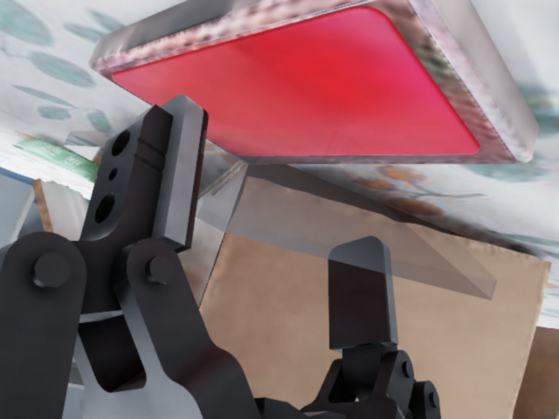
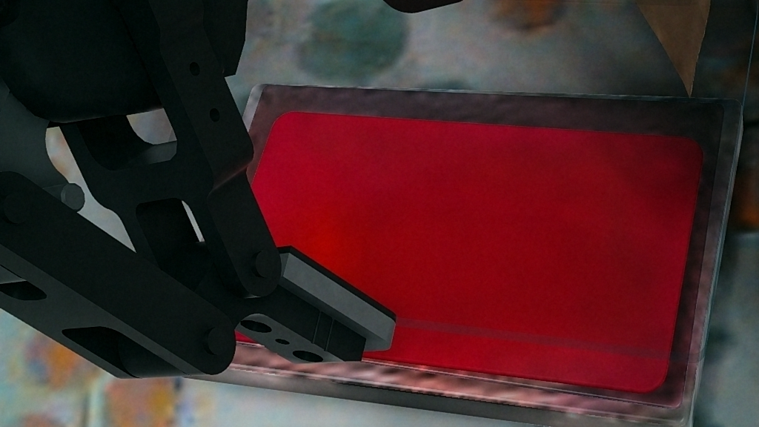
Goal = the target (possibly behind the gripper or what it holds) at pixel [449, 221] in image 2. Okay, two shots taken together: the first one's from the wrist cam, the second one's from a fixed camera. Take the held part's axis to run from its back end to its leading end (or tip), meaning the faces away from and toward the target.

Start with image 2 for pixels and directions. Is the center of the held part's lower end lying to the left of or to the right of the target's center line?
right
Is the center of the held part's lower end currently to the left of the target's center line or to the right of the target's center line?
right
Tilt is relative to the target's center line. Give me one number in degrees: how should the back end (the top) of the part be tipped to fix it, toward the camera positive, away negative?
-4.8°
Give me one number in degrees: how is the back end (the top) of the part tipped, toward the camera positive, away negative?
+4.8°
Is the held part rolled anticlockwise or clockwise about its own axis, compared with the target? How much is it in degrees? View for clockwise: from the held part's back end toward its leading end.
1.1 degrees anticlockwise
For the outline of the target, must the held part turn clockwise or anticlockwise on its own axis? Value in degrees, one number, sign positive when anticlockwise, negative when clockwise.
-1.1
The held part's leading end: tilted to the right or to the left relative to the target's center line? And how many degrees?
0.6 degrees left
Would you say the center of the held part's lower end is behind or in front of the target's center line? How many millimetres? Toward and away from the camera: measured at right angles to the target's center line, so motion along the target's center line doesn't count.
0.8 mm behind
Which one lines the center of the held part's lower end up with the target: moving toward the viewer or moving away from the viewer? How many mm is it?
0.8 mm toward
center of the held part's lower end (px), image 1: (259, 199)
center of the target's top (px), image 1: (286, 118)
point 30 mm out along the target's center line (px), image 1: (258, 205)
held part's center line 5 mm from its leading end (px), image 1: (253, 213)
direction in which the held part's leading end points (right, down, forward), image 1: [0.37, -0.90, 0.20]
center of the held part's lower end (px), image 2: (444, 151)
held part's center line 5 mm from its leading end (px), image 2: (441, 140)
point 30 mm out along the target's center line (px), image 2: (423, 155)
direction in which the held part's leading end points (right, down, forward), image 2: [0.21, 0.43, 0.88]
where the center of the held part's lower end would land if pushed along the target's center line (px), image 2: (467, 211)
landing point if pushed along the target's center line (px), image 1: (284, 123)
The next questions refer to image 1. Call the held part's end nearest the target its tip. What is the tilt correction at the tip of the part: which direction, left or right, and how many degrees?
Left, 4.8°
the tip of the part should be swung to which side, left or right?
left
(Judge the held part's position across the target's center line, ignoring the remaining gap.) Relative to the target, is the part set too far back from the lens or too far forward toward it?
Too far back from the lens, 4.9 mm.
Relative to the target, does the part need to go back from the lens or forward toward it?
Forward toward the lens, 4.9 mm.
